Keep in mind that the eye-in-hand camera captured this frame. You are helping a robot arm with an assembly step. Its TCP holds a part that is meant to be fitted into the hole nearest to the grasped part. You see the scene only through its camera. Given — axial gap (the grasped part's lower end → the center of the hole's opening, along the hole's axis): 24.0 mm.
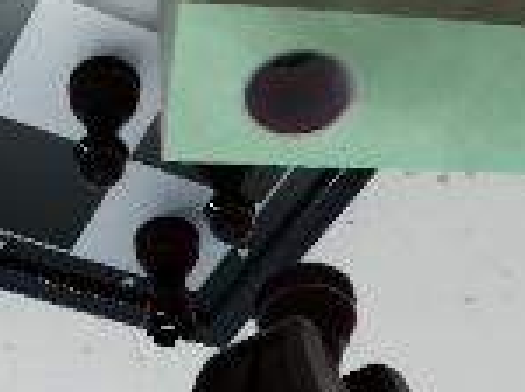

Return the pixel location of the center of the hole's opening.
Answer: (298, 94)
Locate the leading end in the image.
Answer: (302, 295)
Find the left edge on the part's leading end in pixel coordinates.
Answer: (250, 304)
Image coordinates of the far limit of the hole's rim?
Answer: (303, 133)
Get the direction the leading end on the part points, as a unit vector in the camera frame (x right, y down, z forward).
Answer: [-0.19, -0.69, 0.70]
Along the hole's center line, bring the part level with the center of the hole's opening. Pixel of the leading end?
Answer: (281, 153)
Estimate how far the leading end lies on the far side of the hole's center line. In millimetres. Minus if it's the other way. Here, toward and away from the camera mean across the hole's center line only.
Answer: 9.6
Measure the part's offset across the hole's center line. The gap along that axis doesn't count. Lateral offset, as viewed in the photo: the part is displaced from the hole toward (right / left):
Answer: Left
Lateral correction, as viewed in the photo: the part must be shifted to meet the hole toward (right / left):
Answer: Right
